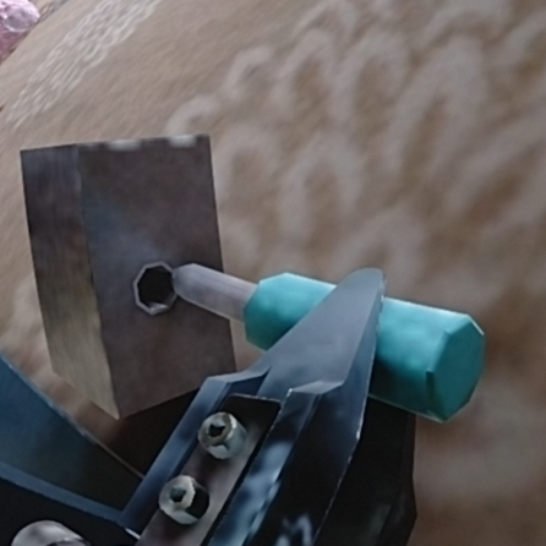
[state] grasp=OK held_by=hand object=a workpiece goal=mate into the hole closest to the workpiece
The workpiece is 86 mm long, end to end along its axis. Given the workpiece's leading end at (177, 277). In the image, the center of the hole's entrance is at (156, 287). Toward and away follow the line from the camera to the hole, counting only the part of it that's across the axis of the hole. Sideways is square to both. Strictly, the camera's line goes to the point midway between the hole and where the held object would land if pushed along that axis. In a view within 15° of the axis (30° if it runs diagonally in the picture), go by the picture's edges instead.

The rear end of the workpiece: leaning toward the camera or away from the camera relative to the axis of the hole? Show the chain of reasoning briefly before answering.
If it were straight, the workpiece would be seen about 35° from end-on
It's seen about 33° from end-on
Its rear end leans 35 - 33 = 2° toward the camera, so its leading end points away from the camera
=> toward
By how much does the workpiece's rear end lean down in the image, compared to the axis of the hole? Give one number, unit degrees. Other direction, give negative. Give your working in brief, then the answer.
Leading end at (177, 277)
50 mm back along its center line: (305, 324)
If it were straight, that would be at (316, 307)
The difference has a component of 19.3 px down in the image
At about 4.86 px/mm, that's 19.3 / 4.86 = 4.0 mm
Its rear end leans asin(4.0 / 50) = 5° that way, so its leading end points up in the image
=> 5
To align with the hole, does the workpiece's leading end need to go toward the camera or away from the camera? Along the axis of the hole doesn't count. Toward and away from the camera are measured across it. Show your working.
Leading end at (177, 277), hole at (156, 287)
Gap along the axis ≈ 1.8 mm
Pushed straight in, it lands at (173, 276)
Its miss has a component of 13.7 px away from the camera
Scale that way ≈ 3.09 px/mm
Offset = 13.7 / 3.09 = 4.4 mm
=> toward
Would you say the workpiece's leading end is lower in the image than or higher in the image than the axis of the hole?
higher
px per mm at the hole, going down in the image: 3.7
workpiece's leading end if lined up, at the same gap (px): (160, 288)
